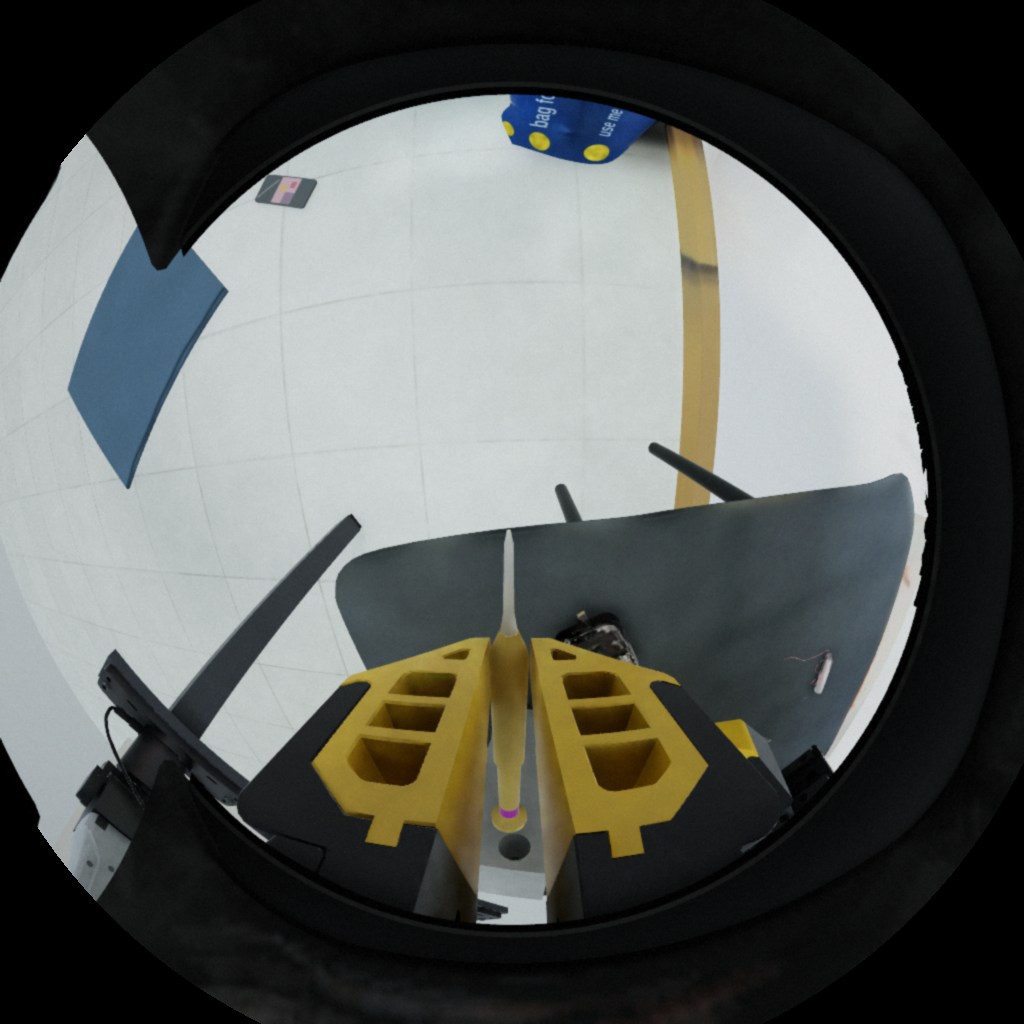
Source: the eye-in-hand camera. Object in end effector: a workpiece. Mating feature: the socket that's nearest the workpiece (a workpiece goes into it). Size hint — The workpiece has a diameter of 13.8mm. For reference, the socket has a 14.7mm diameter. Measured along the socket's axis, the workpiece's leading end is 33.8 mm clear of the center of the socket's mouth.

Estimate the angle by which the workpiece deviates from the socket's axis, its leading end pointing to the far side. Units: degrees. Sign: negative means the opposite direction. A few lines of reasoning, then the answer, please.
Leading end at (509, 819)
50 mm back along its center line: (509, 756)
If it were straight, that would be at (507, 754)
The difference has a component of 2.2 px to the near side
At about 2.5 px/mm, that's 2.2 / 2.5 = 0.9 mm
Its tail end leans asin(0.9 / 50) = 1° that way, so its leading end points to the far side
Answer: 1
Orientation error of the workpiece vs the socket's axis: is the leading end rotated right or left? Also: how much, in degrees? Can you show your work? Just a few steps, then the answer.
Leading end at (509, 819)
50 mm back along its center line: (509, 756)
If it were straight, that would be at (507, 754)
The difference has a component of 1.9 px right
At about 3.23 px/mm, that's 1.9 / 3.23 = 0.6 mm
Its tail end leans asin(0.6 / 50) = 1° that way, so its leading end points left
Answer: left, 1 degree
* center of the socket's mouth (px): (514, 846)
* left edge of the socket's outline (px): (498, 847)
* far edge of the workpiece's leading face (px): (508, 804)
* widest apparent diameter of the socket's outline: 32 px
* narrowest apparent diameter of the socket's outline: 27 px
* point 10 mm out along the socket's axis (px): (514, 839)
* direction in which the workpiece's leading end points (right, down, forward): [0.00, 0.93, 0.36]
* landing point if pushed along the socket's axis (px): (510, 846)
